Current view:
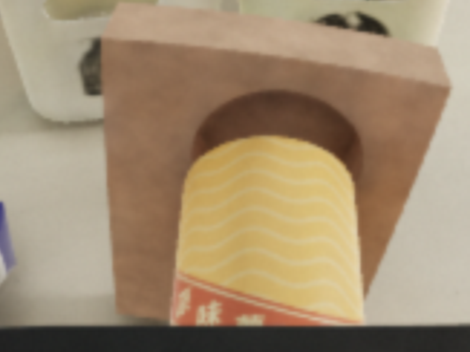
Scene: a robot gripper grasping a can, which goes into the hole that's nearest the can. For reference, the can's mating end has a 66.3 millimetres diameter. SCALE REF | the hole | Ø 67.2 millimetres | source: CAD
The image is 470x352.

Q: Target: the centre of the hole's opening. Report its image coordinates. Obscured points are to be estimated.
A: [277, 162]
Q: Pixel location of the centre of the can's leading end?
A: [268, 194]
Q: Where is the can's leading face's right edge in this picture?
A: [352, 197]
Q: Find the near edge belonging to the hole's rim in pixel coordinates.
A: [280, 90]
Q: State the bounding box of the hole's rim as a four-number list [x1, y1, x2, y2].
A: [191, 90, 363, 222]
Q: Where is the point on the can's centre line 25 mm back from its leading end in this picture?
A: [268, 247]
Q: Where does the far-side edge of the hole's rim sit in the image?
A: [274, 223]
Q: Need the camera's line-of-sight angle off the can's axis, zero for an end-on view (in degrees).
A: 51.5
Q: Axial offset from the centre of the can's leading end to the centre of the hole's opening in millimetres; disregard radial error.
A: 8.3 mm
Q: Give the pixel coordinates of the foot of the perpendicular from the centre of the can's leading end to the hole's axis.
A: [276, 176]
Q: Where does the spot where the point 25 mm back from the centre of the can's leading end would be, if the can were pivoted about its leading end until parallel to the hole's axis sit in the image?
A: [266, 241]
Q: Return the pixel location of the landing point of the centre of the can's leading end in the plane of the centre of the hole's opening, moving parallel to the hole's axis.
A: [269, 181]
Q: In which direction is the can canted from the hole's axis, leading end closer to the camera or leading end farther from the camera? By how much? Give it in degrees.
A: 9.2 degrees closer
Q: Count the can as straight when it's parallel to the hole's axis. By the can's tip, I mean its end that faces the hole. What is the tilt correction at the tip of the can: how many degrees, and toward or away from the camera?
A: 9.2° away from the camera
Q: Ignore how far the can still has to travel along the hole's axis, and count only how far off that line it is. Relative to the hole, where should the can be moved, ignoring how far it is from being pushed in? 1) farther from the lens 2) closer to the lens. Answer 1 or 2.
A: 2
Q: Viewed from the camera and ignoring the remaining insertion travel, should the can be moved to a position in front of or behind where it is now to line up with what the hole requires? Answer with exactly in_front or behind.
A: in_front
